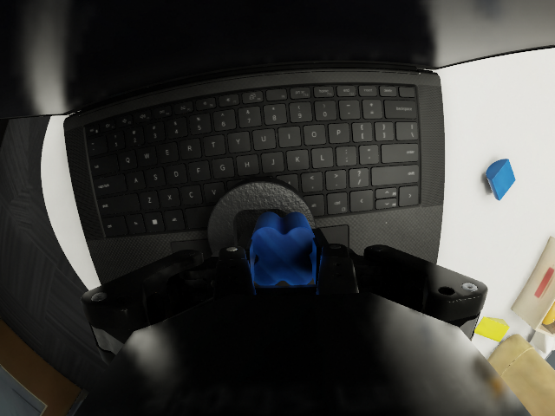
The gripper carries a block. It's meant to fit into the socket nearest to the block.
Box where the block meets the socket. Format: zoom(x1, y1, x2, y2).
zoom(220, 180, 370, 330)
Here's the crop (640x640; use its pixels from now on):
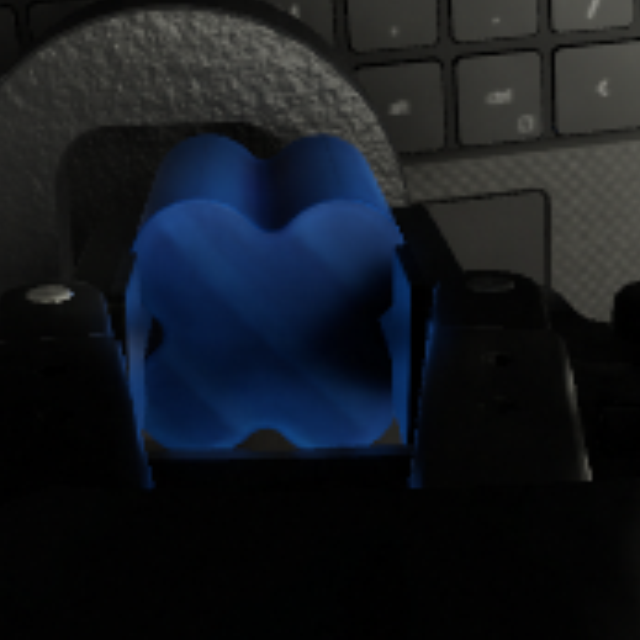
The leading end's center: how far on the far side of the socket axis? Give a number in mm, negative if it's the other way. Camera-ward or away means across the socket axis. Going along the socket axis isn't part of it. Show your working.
Leading end at [263, 241], socket at [177, 240]
Gap along the axis ≈ 3.9 mm
Pushed straight in, it lands at [262, 232]
Its miss has a component of 6.2 px nearer to the camera
Scale that way ≈ 5.58 px/mm
Offset = 6.2 / 5.58 = 1.1 mm
So: -1.1
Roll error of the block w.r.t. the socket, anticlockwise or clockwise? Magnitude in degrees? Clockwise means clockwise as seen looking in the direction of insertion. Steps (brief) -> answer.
Across its leading end, its midline runs from [155, 240] to [371, 241]
Matched to the socket, that would run from [155, 242] to [371, 238]
So it's rolled about 1° clockwise
So: 1° clockwise
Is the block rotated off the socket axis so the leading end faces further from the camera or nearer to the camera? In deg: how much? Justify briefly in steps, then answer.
If it were straight, the block would be seen about 21° from end-on
It's seen about 17° from end-on
Its back end leans 21 - 17 = 4° nearer to the camera, so its leading end points further from the camera
So: 4° further
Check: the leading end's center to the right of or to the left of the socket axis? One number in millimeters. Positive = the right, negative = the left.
14.3
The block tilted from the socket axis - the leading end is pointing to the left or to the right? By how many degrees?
1° right
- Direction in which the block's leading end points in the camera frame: [0.00, -0.18, 0.98]
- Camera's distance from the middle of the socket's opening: 18.8 cm
